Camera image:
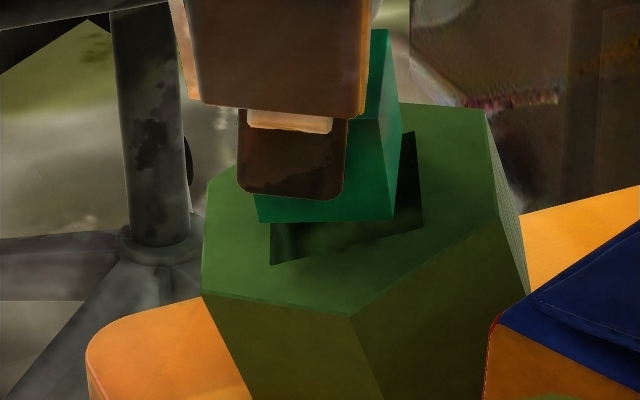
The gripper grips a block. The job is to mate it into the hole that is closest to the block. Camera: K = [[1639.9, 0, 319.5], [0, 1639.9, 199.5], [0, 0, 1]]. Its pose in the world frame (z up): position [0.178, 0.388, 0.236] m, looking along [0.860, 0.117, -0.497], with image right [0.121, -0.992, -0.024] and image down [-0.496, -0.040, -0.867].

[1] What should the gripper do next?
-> Tilt the block's back end 8.7° to the left and 7.1° further from the camera, pivoting on its leading end. Roll it 7.9° anticlockwise, as seen from its back end. Then guide it straight in.

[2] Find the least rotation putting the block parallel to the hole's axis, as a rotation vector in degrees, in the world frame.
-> [-10, 4, -3]

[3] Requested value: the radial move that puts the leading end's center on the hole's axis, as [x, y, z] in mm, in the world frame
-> [0.1, -0.6, 0.2]

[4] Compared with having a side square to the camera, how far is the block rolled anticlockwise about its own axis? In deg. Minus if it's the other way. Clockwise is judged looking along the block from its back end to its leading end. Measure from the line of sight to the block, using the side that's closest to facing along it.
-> -13.0

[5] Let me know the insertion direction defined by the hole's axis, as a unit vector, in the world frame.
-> [0.18, -0.27, -0.95]
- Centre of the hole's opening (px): [344, 196]
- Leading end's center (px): [332, 175]
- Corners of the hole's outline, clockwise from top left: [271, 168], [414, 130], [423, 227], [269, 266]
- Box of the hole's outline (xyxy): [269, 130, 423, 266]
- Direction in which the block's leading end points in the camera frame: [0.14, 0.71, 0.69]
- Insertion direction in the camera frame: [0.31, 0.74, 0.60]
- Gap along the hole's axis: 6.4 mm
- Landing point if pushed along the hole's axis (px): [341, 197]
